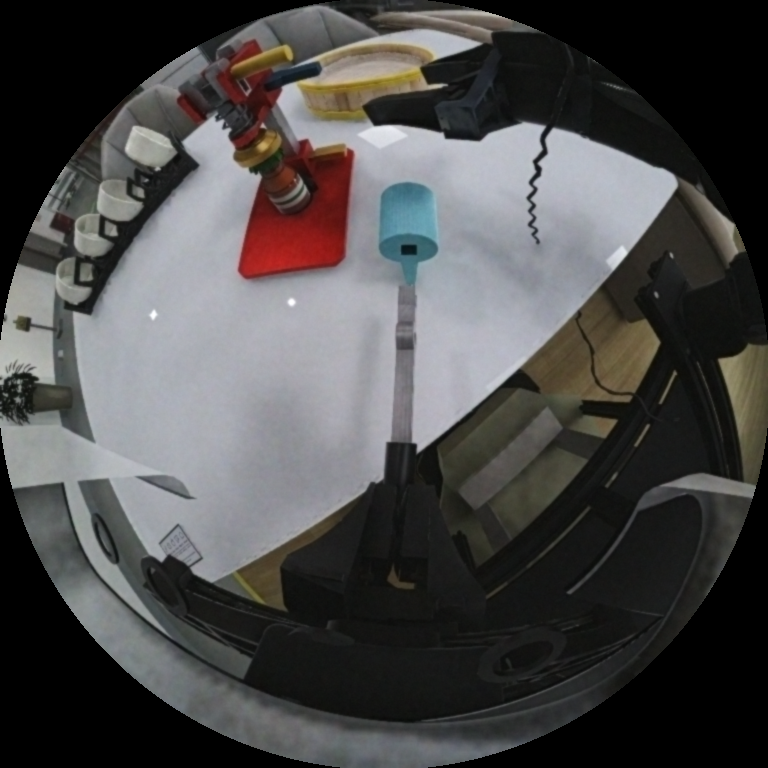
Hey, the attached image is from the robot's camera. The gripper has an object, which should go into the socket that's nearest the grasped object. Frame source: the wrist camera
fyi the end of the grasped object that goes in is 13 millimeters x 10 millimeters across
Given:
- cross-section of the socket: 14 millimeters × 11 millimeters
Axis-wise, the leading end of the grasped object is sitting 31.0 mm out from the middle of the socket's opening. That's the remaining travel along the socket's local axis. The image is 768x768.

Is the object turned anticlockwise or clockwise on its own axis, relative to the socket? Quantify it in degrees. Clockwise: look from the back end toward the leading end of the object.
Anticlockwise, 6 deg

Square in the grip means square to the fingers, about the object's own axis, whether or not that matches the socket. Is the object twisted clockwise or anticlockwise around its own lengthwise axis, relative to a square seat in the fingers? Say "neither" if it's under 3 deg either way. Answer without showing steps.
Anticlockwise

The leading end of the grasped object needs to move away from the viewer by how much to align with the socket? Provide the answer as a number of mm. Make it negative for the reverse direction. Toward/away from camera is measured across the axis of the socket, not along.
1

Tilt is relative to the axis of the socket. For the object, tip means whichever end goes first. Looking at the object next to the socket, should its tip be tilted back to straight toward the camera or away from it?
Its tip should be tilted back toward the camera.

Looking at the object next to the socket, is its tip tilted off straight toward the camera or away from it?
Its tip is tilted off away from the camera.

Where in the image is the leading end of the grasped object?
[408, 291]

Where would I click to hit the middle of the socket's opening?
[408, 250]

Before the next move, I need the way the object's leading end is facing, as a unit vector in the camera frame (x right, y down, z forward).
[0.06, -0.97, 0.23]

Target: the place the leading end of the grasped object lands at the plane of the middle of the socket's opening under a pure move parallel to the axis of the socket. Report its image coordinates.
[408, 249]
